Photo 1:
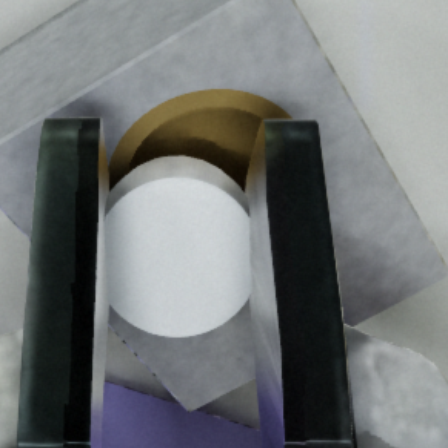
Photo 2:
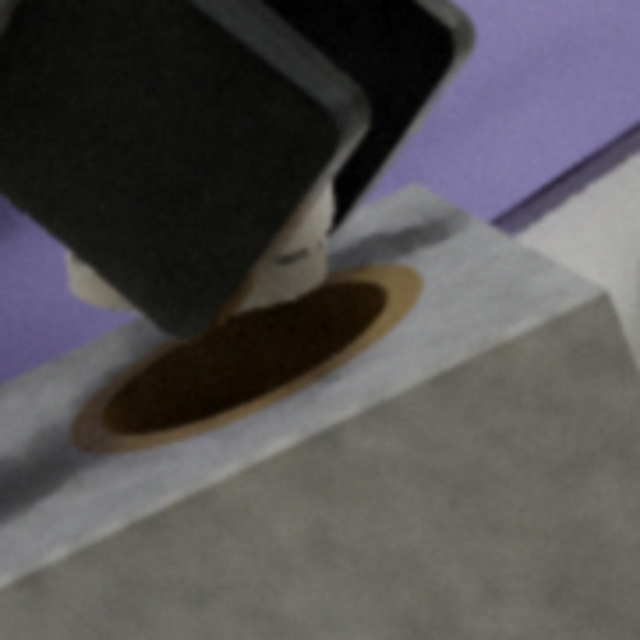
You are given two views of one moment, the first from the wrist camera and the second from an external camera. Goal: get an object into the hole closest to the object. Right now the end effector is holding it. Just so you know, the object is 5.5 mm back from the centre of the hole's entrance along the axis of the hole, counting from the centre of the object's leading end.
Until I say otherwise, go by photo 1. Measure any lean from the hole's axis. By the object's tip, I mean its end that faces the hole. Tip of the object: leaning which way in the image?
Right
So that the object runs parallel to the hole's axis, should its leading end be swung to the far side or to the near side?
near side
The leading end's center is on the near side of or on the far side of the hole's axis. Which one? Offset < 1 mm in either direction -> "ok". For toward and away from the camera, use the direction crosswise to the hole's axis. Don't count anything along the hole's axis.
far side
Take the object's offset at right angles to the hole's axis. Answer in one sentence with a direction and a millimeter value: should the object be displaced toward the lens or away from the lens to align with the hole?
It should be displaced 2.5 mm toward the lens.
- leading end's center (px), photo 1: (176, 226)
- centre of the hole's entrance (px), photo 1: (210, 180)
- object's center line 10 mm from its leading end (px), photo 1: (177, 249)
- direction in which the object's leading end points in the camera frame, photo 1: [-0.01, -0.13, 0.99]
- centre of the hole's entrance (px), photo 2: (242, 355)
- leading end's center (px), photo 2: (197, 279)
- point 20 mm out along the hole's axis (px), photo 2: (134, 120)
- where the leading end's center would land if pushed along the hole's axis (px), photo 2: (225, 339)
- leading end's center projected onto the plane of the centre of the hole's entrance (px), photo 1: (171, 203)
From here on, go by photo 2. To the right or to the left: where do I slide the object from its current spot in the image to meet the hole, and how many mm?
To the right, 0.7 mm
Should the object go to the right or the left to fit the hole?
It should go to the right.
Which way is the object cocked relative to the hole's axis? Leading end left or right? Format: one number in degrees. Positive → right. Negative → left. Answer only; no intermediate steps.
-21
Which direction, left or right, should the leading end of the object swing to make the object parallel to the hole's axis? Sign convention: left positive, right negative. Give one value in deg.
-21
